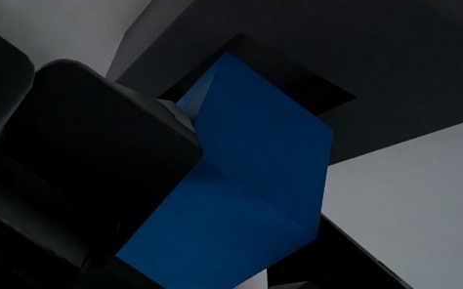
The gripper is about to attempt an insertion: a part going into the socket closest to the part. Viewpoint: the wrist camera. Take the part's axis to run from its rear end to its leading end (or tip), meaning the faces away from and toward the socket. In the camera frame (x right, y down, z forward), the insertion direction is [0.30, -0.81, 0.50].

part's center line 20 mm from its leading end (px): (188,201)
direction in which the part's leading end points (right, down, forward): [0.29, -0.56, 0.78]
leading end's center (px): (206,156)
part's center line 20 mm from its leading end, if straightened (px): (188,213)
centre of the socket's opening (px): (232,106)

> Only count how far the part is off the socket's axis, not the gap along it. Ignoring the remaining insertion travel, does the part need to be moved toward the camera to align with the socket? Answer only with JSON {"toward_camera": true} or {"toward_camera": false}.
{"toward_camera": true}

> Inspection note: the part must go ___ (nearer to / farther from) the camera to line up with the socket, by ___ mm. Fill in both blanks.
Nearer to, 2.0 mm

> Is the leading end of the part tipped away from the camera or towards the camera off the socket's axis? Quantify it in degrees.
22° away
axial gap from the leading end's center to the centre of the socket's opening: 19.8 mm
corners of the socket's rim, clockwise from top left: (138,112), (240,31), (357,97), (226,156)

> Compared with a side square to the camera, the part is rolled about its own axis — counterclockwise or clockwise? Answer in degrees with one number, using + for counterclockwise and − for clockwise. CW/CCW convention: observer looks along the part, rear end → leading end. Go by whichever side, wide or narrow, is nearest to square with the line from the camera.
-19
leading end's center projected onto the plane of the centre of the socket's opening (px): (222,105)
